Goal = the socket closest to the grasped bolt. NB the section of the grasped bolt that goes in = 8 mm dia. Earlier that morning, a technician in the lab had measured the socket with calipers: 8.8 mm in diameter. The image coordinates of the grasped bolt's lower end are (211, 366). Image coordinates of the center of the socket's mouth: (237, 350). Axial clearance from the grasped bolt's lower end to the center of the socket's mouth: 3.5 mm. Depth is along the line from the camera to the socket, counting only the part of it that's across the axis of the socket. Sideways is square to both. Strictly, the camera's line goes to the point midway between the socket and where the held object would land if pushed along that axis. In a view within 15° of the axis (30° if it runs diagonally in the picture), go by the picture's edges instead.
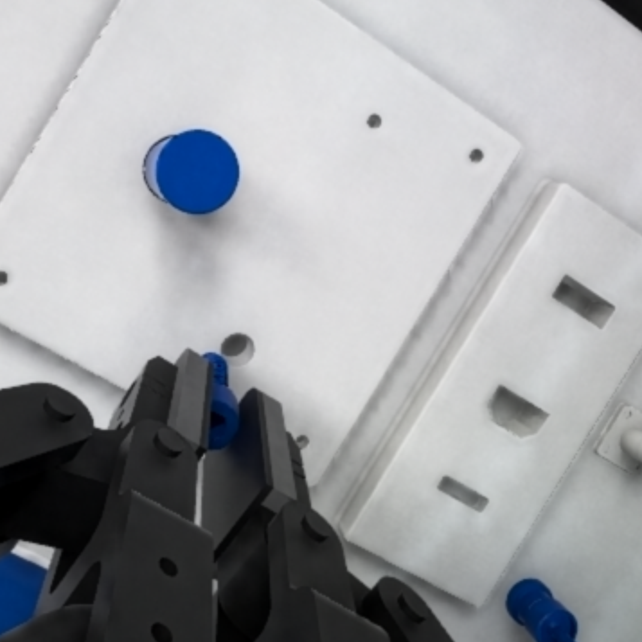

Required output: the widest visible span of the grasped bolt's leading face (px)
32 px
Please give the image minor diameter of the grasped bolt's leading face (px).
29 px
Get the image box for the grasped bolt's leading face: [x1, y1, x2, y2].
[195, 352, 227, 380]
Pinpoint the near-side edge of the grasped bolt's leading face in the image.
(204, 353)
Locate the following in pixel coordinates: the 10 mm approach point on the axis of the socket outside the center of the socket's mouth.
(245, 361)
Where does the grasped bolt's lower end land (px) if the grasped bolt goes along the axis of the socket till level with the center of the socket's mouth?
(209, 362)
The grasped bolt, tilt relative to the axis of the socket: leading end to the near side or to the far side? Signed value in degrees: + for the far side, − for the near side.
-4
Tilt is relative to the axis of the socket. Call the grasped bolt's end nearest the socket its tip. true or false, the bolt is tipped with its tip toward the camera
true
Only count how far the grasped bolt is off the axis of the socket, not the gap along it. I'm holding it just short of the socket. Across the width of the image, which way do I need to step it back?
To the right.
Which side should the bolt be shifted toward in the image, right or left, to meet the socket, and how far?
Right, 7.9 mm
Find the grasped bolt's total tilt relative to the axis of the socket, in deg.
13°
